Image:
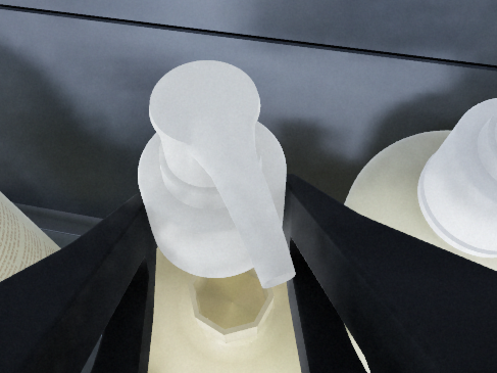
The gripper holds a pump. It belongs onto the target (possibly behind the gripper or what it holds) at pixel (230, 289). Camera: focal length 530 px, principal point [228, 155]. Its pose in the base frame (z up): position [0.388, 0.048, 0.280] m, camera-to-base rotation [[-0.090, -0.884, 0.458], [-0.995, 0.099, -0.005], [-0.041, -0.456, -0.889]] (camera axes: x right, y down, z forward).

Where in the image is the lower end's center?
[217, 214]
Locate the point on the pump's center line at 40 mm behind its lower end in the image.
[203, 98]
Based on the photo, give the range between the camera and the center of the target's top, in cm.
15.2 cm
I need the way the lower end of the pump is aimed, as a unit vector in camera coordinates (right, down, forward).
[0.04, 0.56, 0.83]
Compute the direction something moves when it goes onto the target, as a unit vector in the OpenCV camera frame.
[0.04, 0.46, 0.89]
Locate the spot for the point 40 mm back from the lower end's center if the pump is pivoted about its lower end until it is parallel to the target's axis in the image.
[201, 123]
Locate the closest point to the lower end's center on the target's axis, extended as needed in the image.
[223, 250]
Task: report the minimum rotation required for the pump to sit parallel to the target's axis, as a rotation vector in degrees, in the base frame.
[-1, -7, 0]
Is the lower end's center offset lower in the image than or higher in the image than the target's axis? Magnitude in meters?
higher, 0.0083 m
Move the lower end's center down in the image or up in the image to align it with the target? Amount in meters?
down, 0.0083 m
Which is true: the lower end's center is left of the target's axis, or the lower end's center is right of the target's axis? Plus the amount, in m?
left, 0.0015 m
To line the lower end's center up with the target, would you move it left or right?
right
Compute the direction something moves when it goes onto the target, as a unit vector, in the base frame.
[0.00, 0.00, -1.00]
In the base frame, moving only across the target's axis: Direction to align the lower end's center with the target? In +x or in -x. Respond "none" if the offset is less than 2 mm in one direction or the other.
-x
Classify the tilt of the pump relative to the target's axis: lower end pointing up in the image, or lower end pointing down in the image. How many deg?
down, 7°
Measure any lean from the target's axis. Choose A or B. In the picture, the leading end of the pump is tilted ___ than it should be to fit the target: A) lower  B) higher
A
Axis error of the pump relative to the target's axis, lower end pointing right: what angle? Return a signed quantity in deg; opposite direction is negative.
0
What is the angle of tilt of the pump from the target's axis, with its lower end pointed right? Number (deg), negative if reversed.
0
